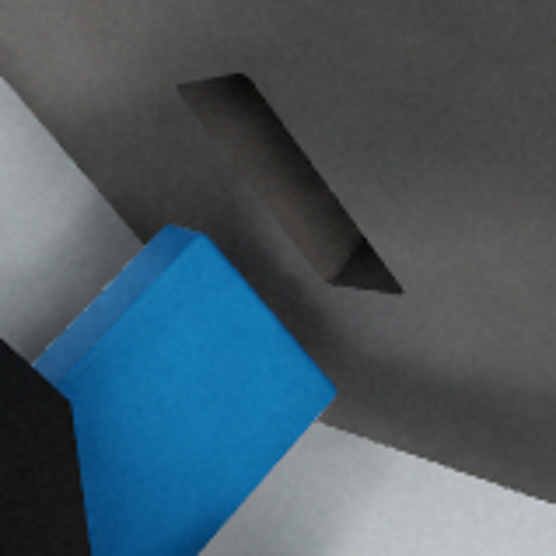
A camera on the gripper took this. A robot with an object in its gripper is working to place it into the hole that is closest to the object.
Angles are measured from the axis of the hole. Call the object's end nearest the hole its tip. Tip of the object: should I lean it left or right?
Left.

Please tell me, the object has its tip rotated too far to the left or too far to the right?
Too far to the right.

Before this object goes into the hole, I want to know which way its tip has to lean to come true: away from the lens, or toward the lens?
Away from the lens

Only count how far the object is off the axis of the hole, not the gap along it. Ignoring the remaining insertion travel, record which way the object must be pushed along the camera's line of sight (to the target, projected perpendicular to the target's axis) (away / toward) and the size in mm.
Toward, 14.7 mm
